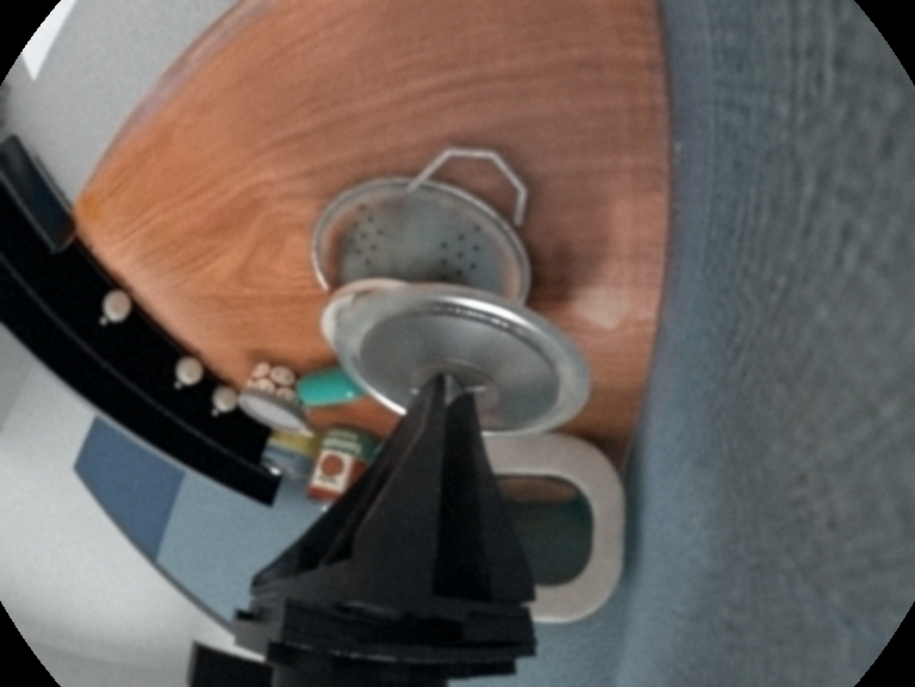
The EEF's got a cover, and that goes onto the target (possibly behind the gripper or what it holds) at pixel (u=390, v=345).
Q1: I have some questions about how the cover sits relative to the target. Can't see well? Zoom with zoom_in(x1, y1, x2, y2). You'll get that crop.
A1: zoom_in(210, 140, 660, 590)
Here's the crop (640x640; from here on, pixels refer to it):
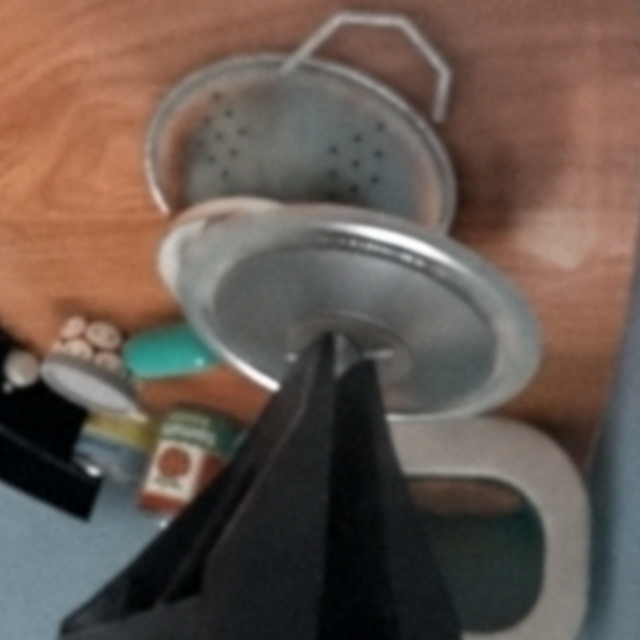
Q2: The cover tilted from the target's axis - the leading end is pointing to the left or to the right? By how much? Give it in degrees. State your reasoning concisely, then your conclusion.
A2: Leading end at (351, 340)
10 mm back along its center line: (343, 371)
If it were straight, that would be at (345, 372)
The difference has a component of 1.6 px to the left
At about 3.71 px/mm, that's 1.6 / 3.71 = 0.4 mm
Its back end leans asin(0.4 / 10) = 2° that way, so its leading end points to the right
Final answer: right, 2°
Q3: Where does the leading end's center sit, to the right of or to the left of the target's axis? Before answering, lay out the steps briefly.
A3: Leading end at (351, 340), target at (257, 291)
Gap along the axis ≈ 7.3 mm
Pushed straight on, it lands at (356, 318)
Its miss has a component of 102.9 px to the right
Scale that way ≈ 3.52 px/mm
Offset = 102.9 / 3.52 = 29.2 mm
Final answer: right
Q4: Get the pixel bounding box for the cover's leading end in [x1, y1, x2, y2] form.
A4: [178, 203, 541, 418]
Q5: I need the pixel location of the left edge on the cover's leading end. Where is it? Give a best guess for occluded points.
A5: (178, 285)
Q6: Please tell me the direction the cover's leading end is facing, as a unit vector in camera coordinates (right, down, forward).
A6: [0.21, -0.79, 0.58]
